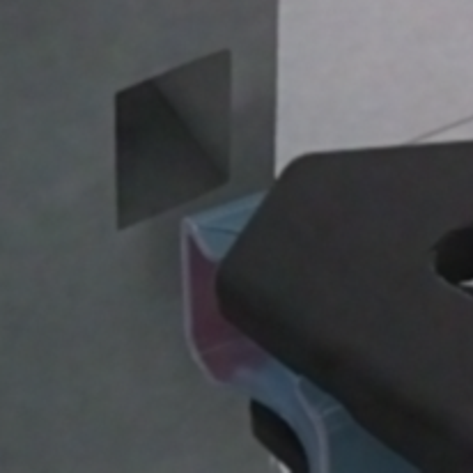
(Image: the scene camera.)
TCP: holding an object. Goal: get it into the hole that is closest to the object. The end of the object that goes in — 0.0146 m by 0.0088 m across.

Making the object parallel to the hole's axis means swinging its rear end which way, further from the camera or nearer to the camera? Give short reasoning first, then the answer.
Leading end at (235, 258)
20 mm back along its center line: (363, 440)
If it were straight, that would be at (374, 447)
The difference has a component of 11.3 px nearer to the camera
At about 7.39 px/mm, that's 11.3 / 7.39 = 1.5 mm
Its rear end leans asin(1.5 / 20) = 4° that way, so its leading end points further from the camera
Answer: further
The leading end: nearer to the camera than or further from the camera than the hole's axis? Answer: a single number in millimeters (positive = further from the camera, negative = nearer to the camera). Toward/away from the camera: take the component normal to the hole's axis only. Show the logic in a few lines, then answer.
Leading end at (235, 258), hole at (173, 139)
Gap along the axis ≈ 11.4 mm
Pushed straight in, it lands at (159, 156)
Its miss has a component of 5.2 px further from the camera
Scale that way ≈ 7.82 px/mm
Offset = 5.2 / 7.82 = 0.7 mm
Answer: 0.7
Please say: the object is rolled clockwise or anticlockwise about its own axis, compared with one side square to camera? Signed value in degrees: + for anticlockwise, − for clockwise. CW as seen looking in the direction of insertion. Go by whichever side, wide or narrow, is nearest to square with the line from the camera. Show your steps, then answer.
Across its leading end, its midline runs from (181, 278) to (288, 237)
Square to the camera, that would run from (186, 292) to (283, 223)
So it's rolled about 22° clockwise
Answer: -22
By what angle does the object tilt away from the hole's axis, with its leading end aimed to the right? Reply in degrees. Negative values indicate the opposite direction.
1
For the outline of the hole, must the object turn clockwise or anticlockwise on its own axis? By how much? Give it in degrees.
0°
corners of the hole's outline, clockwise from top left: (114, 92), (231, 44), (230, 183), (116, 232)
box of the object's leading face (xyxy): [178, 168, 289, 345]
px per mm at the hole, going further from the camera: 7.8
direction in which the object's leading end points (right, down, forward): [-0.49, -0.58, 0.65]
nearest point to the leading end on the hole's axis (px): (249, 241)
